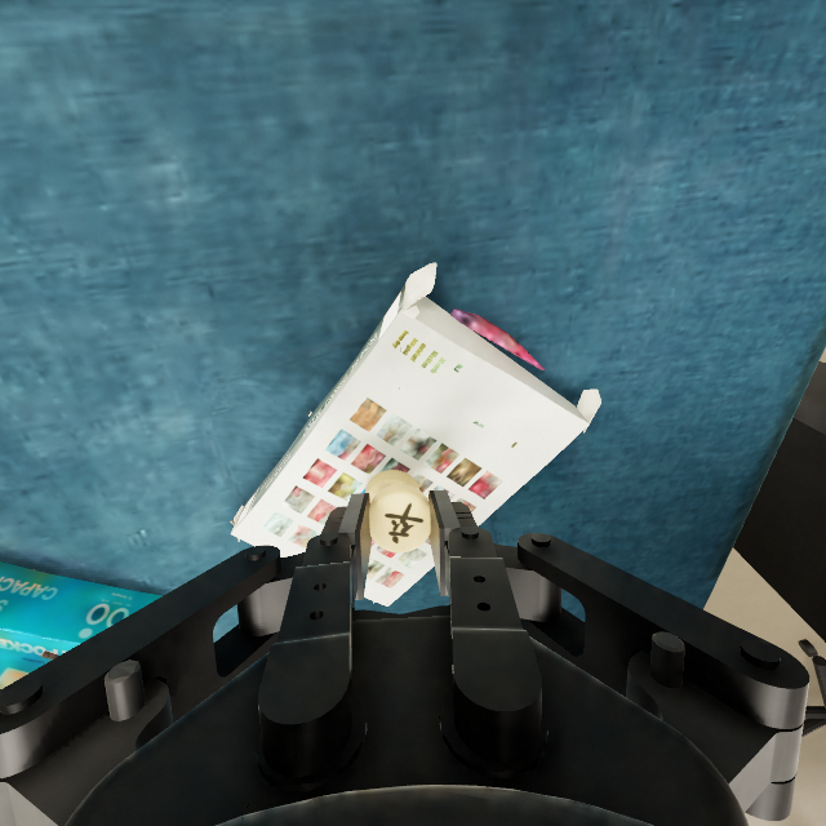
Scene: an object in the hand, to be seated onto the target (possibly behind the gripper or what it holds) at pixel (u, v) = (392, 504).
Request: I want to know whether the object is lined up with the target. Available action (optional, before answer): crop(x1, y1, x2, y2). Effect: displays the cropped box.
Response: crop(330, 390, 500, 560)
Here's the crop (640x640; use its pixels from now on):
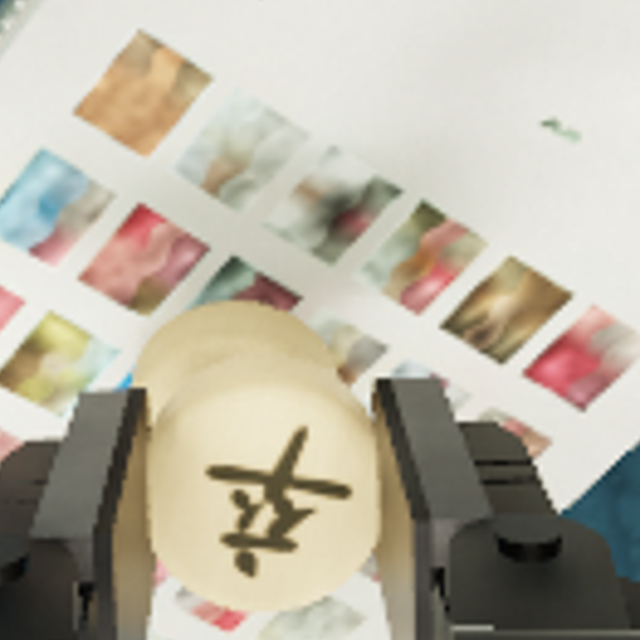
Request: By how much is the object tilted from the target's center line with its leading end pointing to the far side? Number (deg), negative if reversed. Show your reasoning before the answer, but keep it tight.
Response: If it were straight, the object would be seen about 41° from end-on
It's seen about 22° from end-on
Its tail end leans 41 - 22 = 19° to the near side, so its leading end points to the far side
Answer: +19
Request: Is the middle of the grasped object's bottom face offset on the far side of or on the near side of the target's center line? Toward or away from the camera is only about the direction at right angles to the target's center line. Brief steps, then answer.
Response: Leading end at (263, 463), target at (234, 429)
Gap along the axis ≈ 15.3 mm
Pushed straight on, it lands at (263, 374)
Its miss has a component of 55.1 px to the near side
Scale that way ≈ 6.7 px/mm
Offset = 55.1 / 6.7 = 8.2 mm
Answer: Near side
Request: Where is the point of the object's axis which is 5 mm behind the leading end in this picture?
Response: (263, 481)
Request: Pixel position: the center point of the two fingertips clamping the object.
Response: (264, 500)
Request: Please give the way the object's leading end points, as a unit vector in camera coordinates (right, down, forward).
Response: [-0.04, -0.13, 0.99]
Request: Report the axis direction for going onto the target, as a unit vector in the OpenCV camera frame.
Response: [-0.03, -0.46, 0.89]
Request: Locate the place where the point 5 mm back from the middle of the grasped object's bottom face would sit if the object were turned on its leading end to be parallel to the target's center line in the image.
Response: (263, 496)
